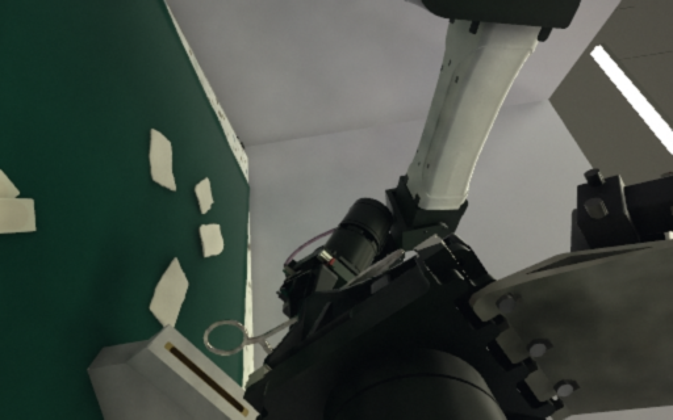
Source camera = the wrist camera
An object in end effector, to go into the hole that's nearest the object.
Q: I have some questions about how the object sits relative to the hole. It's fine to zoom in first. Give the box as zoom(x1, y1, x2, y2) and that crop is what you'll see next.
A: zoom(80, 10, 490, 420)
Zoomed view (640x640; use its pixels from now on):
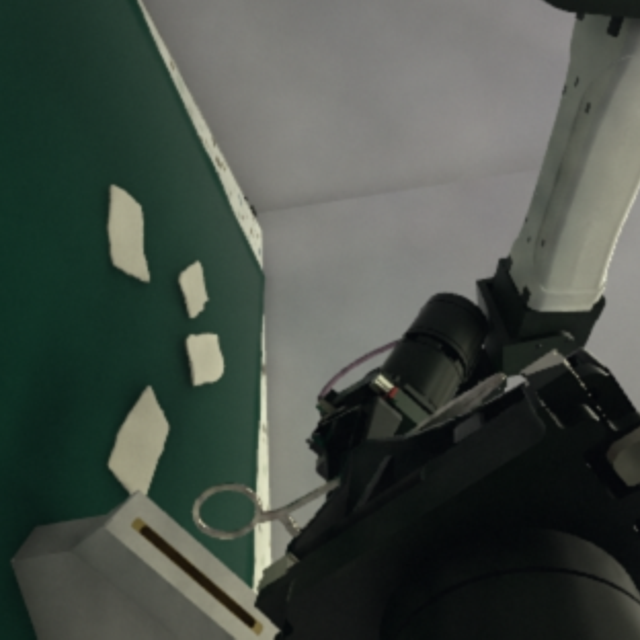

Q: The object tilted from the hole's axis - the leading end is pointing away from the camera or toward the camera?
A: toward

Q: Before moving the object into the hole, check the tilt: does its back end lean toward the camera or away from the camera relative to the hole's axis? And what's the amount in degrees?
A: away, 26°

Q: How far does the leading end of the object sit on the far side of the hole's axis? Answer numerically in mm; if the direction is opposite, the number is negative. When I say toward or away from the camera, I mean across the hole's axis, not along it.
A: -6

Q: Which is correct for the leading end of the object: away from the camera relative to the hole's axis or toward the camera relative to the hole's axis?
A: toward

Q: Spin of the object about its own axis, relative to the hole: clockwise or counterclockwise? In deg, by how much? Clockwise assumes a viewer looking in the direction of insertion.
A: 0°

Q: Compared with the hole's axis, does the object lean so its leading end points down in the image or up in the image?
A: down

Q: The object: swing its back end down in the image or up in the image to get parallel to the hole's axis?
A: down
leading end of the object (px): [239, 568]
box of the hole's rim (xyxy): [138, 523, 257, 629]
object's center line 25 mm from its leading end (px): [284, 534]
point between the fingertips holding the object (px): [386, 454]
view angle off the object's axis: 58°
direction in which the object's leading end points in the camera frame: [-0.80, 0.60, 0.04]
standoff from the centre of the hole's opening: 44 mm
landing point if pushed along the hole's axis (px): [190, 591]
